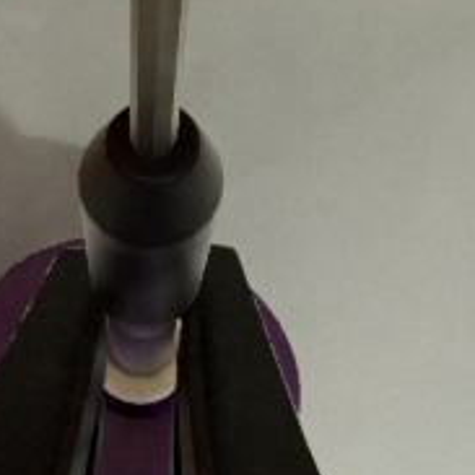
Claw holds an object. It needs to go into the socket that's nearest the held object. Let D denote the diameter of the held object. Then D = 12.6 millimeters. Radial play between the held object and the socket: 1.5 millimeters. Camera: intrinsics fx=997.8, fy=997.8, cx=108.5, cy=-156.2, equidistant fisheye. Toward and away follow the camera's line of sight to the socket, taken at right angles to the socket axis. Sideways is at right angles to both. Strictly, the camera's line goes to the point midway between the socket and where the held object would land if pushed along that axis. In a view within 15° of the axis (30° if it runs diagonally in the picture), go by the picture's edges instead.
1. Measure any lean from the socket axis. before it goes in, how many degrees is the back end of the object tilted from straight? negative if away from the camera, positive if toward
+22.9°

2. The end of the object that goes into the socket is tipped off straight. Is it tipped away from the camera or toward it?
away

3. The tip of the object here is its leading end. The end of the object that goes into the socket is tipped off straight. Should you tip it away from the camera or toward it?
toward

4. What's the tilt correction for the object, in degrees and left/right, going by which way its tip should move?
2.8° left

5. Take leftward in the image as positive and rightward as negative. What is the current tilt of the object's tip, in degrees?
-2.8°

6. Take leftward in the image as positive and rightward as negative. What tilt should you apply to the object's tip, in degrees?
2.8°
